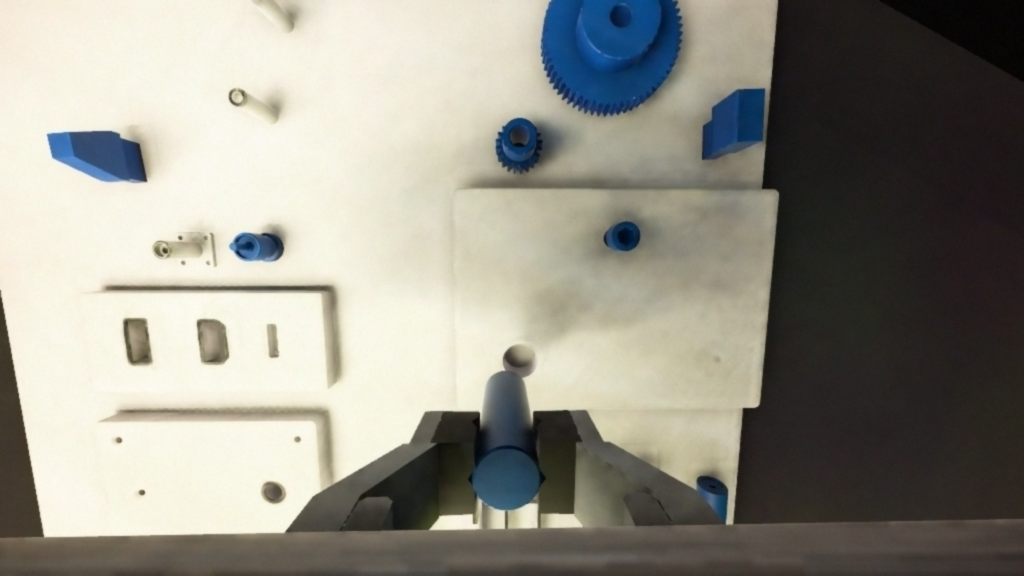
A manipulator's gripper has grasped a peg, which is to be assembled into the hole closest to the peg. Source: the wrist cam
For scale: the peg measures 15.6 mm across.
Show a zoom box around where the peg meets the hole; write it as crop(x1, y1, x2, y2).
crop(420, 320, 610, 510)
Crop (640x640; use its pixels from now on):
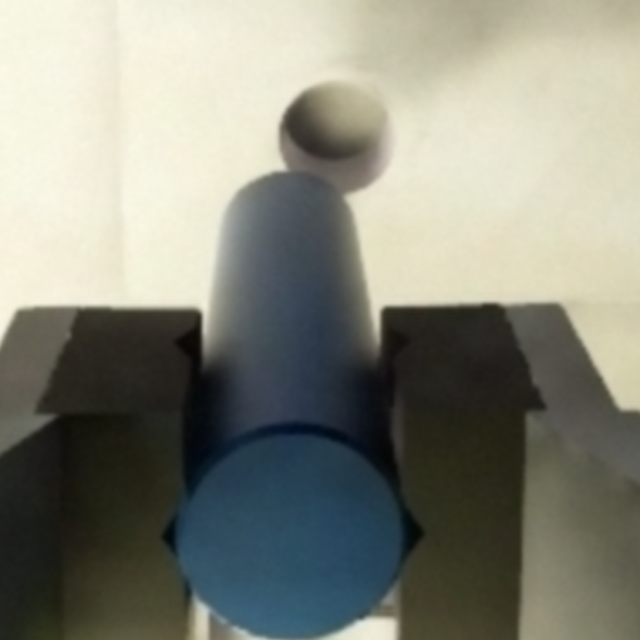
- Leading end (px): (288, 236)
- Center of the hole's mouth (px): (337, 138)
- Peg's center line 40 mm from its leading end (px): (291, 454)
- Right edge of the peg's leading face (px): (357, 233)
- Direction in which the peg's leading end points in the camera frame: [-0.03, -0.09, 1.00]
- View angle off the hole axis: 19°
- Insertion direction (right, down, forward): [-0.01, -0.11, 0.99]
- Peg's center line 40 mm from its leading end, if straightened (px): (282, 465)
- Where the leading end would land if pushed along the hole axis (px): (290, 137)

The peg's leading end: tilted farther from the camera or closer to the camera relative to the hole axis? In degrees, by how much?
Farther, 1°

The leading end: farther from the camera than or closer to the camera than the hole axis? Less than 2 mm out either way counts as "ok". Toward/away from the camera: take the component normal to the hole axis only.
ok

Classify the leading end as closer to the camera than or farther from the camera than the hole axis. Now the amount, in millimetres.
0 mm
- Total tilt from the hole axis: 2°
